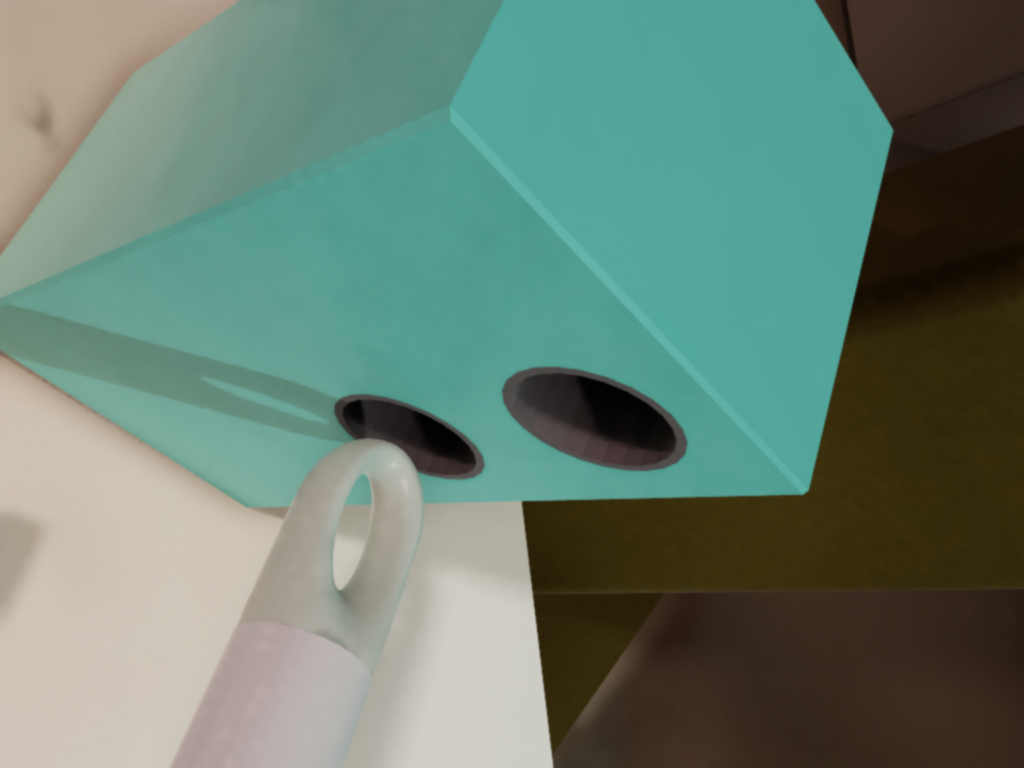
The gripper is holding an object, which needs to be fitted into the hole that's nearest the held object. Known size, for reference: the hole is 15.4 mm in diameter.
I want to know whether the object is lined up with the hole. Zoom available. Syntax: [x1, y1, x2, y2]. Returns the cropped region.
[130, 298, 600, 768]
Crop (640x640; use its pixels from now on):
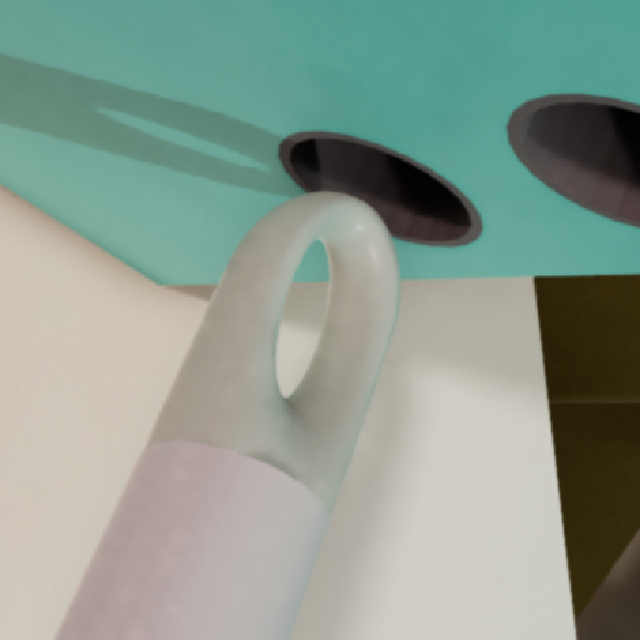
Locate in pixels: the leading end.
(348, 206)
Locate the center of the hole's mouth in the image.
(379, 191)
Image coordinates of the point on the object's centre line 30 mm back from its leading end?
(204, 567)
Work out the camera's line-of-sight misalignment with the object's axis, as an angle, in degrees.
57 degrees
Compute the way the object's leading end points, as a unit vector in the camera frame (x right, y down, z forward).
[0.23, -0.74, 0.63]
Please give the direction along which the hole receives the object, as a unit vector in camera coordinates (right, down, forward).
[0.34, -0.83, 0.45]
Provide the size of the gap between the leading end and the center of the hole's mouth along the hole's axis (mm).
2.0 mm
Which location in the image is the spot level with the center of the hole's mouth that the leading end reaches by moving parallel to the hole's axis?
(358, 185)
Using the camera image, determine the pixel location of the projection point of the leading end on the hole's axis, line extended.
(370, 213)
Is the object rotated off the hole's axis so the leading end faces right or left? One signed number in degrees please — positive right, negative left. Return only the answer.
-2
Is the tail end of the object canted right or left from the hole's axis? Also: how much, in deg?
Right, 2 degrees
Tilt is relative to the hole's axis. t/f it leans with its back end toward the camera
true
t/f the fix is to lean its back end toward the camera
false
